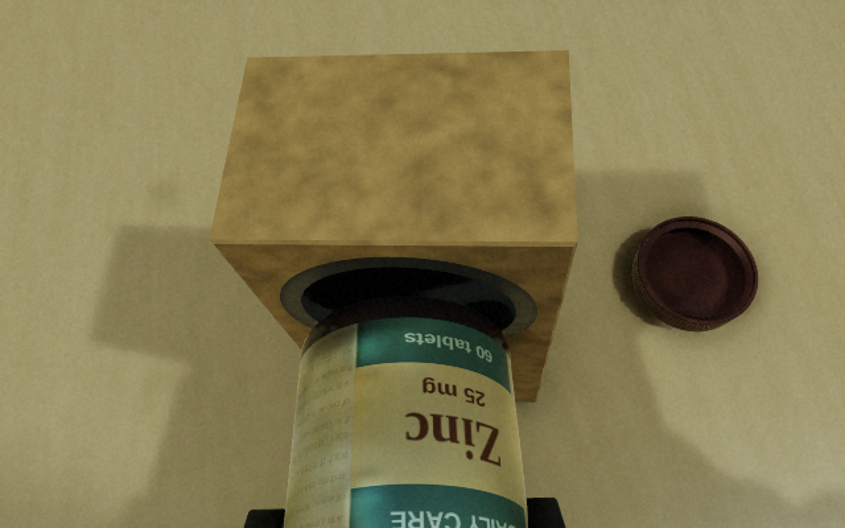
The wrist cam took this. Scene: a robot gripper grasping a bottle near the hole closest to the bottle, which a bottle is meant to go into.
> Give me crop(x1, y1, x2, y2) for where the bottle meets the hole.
crop(110, 88, 550, 528)
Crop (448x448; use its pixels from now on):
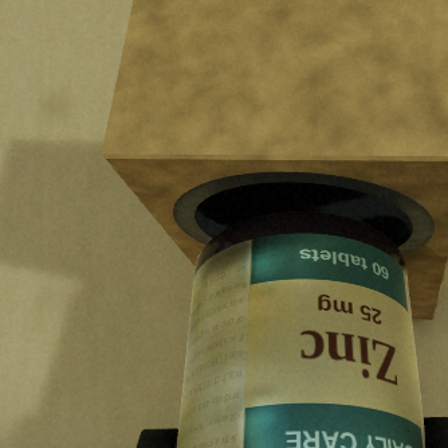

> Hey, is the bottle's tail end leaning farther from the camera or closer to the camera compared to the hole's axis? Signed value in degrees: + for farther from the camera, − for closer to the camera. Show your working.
If it were straight, the bottle would be seen about 72° from end-on
It's seen about 59° from end-on
Its tail end leans 72 - 59 = 13° closer to the camera, so its leading end points farther from the camera
So: -13

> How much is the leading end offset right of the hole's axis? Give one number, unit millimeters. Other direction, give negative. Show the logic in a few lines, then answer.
Leading end at (300, 263), hole at (303, 227)
Gap along the axis ≈ 6.0 mm
Pushed straight in, it lands at (302, 238)
Its miss has a component of 0.5 px left
Scale that way ≈ 4.43 px/mm
Offset = 0.5 / 4.43 = 0.1 mm
So: -0.1

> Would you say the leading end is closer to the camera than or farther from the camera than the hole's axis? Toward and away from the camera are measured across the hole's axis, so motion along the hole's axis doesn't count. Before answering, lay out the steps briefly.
Leading end at (300, 263), hole at (303, 227)
Gap along the axis ≈ 6.0 mm
Pushed straight in, it lands at (302, 238)
Its miss has a component of 11.2 px farther from the camera
Scale that way ≈ 1.53 px/mm
Offset = 11.2 / 1.53 = 7.3 mm
So: Farther

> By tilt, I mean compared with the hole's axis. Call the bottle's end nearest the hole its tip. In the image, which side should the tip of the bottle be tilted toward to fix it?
Right

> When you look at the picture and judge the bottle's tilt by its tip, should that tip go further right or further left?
The tip should go further right.
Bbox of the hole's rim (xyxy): [194, 182, 413, 261]
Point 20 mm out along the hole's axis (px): (297, 317)
